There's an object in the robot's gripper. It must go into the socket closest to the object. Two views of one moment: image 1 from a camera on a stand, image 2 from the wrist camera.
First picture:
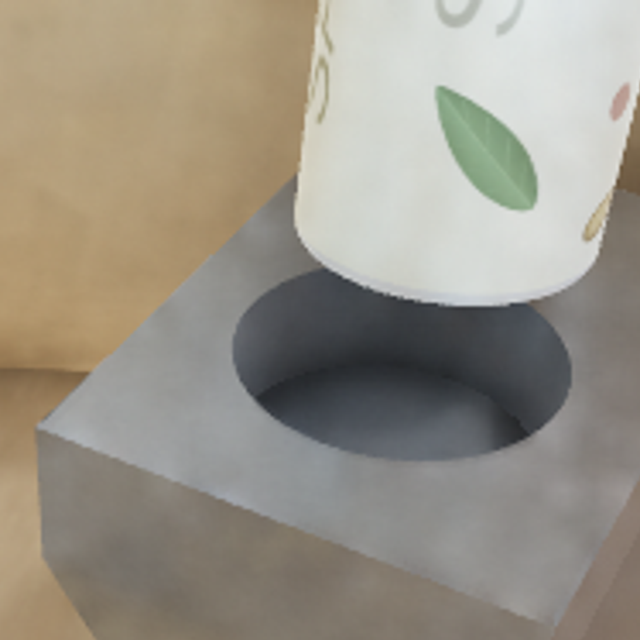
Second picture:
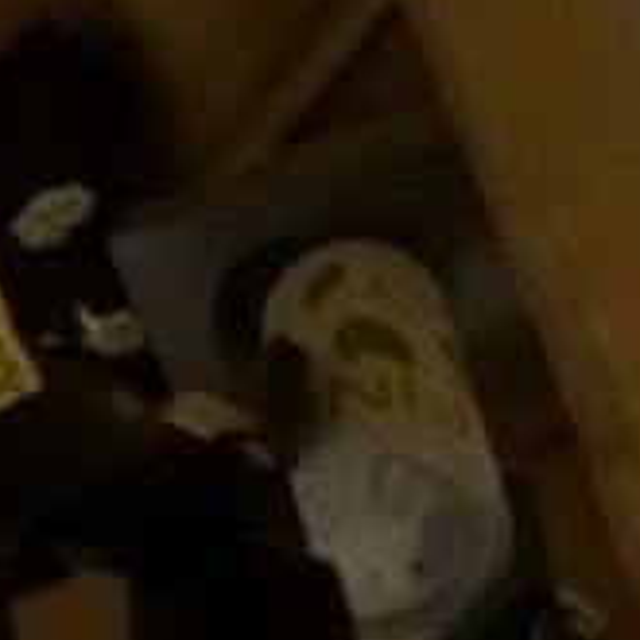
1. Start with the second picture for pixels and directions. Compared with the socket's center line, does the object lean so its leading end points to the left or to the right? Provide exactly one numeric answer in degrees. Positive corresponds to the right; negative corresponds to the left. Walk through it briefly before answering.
Leading end at [355, 323]
50 mm back along its center line: [366, 425]
If it were straight, that would be at [339, 440]
The difference has a component of 23.5 px to the right
At about 5.45 px/mm, that's 23.5 / 5.45 = 4.3 mm
Its back end leans asin(4.3 / 50) = 5° that way, so its leading end points to the left
Answer: -5

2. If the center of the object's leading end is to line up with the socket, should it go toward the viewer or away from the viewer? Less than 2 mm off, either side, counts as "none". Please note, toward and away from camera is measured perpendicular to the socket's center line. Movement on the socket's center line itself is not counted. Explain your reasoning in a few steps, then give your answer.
The second picture: leading end at [355, 323], socket at [305, 325]
The first picture: leading end at [441, 242], socket at [399, 353]
Let g be the gap along the axis, d the offset away from the second picture's camera, and s the offset to the right in the second picture
s ≈ 11.3 mm
In the second picture it looks -2.9 mm out along the axis: 0.44 g + 0.9 d - 0.04 s = -2.9
In the first picture it looks 15.4 mm out along the axis: 0.82 g - 0.42 d + 0.39 s = 15.4
Solving: g = 9.6 mm, d = -7.4 mm
Answer: away
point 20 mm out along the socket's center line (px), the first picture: [421, 221]
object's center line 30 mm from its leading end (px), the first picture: [483, 13]
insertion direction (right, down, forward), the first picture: [0.02, 0.70, 0.72]
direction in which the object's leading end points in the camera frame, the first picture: [-0.02, 0.77, 0.63]
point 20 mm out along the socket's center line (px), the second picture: [296, 364]
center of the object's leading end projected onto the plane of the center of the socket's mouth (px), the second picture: [357, 305]
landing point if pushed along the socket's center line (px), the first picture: [431, 302]

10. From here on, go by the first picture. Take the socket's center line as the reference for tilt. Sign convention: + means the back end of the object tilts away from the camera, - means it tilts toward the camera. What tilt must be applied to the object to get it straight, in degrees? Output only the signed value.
-7

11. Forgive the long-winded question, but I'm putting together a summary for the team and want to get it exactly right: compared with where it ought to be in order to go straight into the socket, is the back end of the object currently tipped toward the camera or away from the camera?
Away

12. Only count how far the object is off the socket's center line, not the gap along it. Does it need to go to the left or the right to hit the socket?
left
